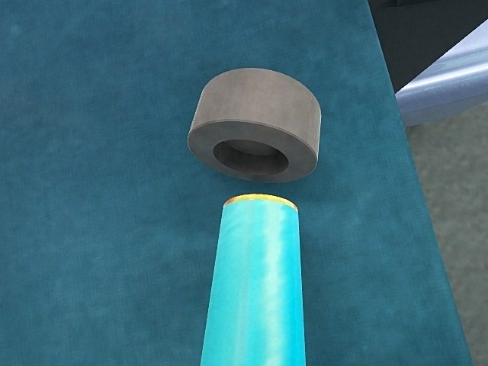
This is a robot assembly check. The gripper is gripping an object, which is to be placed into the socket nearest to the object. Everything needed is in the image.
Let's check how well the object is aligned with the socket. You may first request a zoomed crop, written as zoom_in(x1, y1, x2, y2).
zoom_in(120, 66, 420, 366)
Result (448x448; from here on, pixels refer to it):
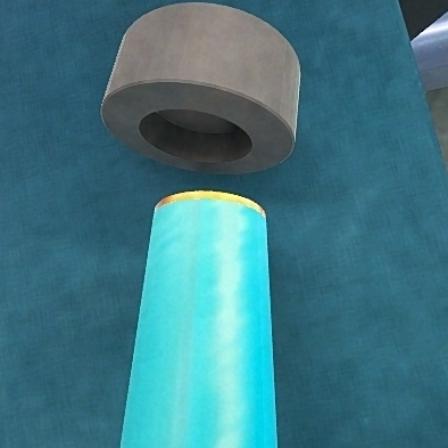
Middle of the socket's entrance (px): (194, 140)
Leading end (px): (209, 215)
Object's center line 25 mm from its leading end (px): (205, 283)
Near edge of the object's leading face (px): (215, 190)
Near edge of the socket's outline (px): (197, 110)
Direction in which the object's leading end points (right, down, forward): [0.08, -0.86, 0.49]
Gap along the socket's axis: 28.5 mm
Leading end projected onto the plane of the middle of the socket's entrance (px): (220, 147)
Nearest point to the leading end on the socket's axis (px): (181, 208)
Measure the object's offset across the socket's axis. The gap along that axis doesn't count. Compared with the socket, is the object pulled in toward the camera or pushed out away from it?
Pushed out
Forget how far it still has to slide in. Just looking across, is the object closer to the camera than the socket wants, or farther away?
farther away
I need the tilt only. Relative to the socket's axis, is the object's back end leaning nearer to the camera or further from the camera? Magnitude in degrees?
11 deg nearer
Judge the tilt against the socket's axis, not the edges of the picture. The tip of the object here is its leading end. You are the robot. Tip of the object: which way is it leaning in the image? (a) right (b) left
b
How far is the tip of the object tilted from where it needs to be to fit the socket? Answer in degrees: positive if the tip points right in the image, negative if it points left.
-6°
